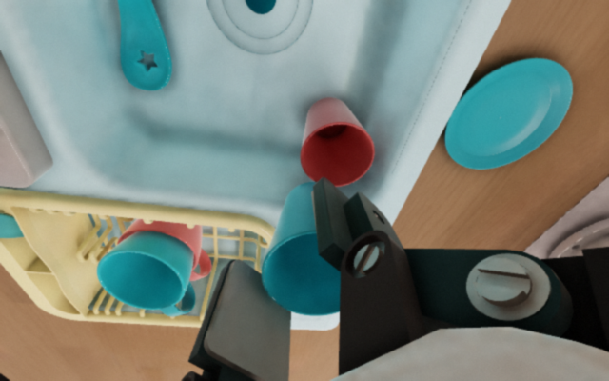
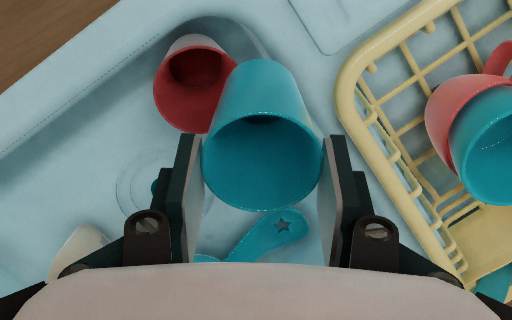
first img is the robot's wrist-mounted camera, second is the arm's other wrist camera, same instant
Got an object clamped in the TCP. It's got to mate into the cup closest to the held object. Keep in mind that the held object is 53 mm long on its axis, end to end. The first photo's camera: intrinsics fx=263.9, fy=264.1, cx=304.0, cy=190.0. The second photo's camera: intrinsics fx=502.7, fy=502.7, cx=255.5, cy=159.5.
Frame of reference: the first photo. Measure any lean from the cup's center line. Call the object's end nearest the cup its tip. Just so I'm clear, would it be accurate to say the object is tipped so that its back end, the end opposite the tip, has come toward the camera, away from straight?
Yes
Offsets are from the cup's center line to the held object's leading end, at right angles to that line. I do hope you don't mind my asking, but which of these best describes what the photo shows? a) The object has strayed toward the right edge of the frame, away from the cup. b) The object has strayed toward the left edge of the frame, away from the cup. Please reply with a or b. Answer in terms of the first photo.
b
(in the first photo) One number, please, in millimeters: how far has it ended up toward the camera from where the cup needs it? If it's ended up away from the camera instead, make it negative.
-18 mm
